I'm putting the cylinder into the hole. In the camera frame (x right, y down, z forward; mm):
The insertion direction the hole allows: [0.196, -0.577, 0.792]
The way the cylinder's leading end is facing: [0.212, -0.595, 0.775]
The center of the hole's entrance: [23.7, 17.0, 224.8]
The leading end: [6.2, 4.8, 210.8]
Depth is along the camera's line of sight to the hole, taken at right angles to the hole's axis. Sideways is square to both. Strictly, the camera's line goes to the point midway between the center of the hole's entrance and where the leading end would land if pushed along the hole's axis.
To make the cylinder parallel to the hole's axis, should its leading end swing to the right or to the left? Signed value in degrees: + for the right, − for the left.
-1

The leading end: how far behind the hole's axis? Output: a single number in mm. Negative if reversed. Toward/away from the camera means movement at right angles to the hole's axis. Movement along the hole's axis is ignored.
-15.8

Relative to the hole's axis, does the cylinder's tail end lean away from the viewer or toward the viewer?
away

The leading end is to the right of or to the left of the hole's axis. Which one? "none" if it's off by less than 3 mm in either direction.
left
